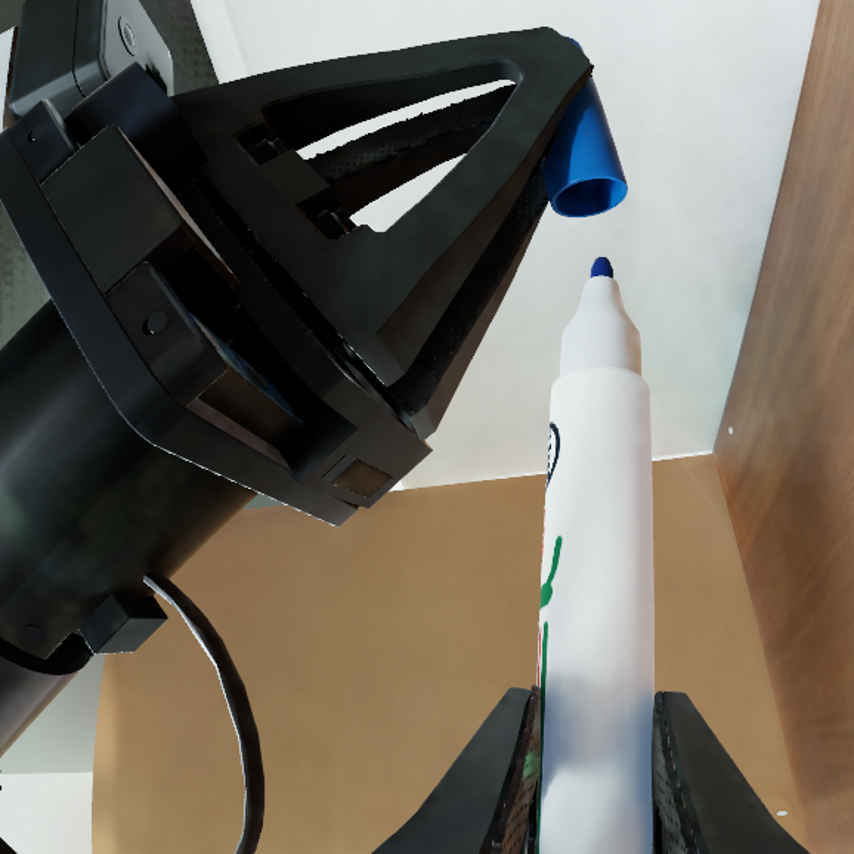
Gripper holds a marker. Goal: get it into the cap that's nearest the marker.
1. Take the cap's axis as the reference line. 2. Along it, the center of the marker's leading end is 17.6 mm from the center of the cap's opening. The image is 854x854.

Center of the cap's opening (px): (589, 197)
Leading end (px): (601, 258)
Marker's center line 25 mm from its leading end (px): (600, 377)
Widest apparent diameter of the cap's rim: 70 px
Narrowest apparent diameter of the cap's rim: 34 px
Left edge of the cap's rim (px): (555, 206)
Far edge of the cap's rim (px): (593, 213)
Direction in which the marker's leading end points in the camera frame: [0.03, -0.93, 0.37]
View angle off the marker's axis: 49°
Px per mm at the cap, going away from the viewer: 2.5
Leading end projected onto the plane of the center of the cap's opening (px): (580, 176)
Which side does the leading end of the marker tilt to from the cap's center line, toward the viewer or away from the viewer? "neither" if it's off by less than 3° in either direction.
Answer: Away
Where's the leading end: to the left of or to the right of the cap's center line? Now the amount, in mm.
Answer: Left, 0.7 mm
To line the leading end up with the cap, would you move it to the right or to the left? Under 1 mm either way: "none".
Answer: none
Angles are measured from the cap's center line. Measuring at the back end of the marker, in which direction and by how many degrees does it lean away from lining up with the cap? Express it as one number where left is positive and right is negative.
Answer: +11°
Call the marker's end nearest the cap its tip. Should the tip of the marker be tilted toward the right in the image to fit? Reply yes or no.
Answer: no
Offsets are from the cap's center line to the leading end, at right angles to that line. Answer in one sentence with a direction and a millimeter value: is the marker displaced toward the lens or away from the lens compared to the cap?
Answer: It is displaced 8.4 mm toward the lens.
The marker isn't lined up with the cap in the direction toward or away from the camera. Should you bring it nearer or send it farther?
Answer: Farther
